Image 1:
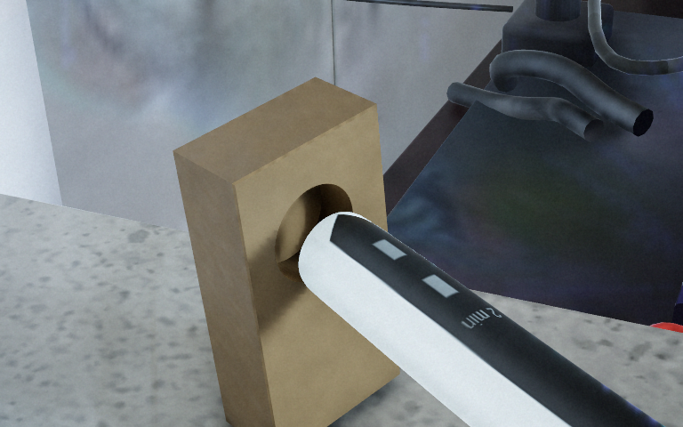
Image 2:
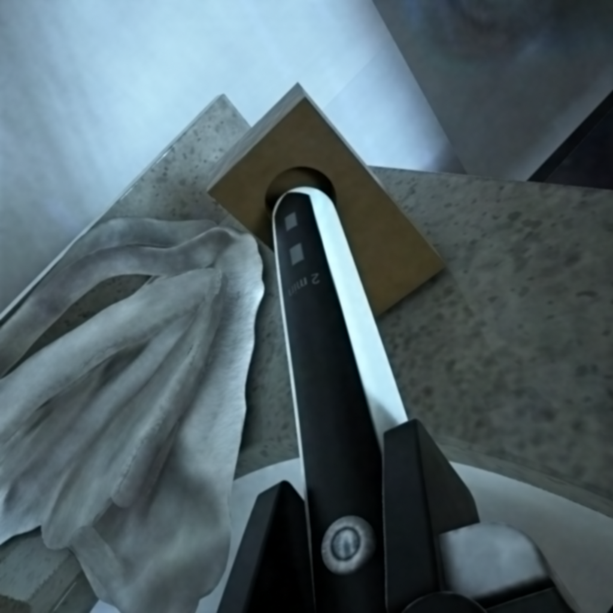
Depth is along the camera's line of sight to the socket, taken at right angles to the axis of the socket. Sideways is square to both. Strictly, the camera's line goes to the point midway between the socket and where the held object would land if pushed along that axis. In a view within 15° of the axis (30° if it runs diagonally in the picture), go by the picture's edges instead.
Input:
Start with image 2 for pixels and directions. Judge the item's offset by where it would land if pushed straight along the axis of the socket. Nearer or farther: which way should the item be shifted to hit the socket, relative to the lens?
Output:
Nearer
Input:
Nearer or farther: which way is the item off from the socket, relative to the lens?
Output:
Farther
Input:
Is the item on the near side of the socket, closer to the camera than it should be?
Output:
No
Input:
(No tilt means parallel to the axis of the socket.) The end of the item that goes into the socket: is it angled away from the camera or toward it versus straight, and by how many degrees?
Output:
Toward the camera, 5°
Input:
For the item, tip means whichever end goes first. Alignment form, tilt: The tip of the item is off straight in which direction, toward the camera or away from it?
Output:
The tip is off straight by 5° toward the camera.
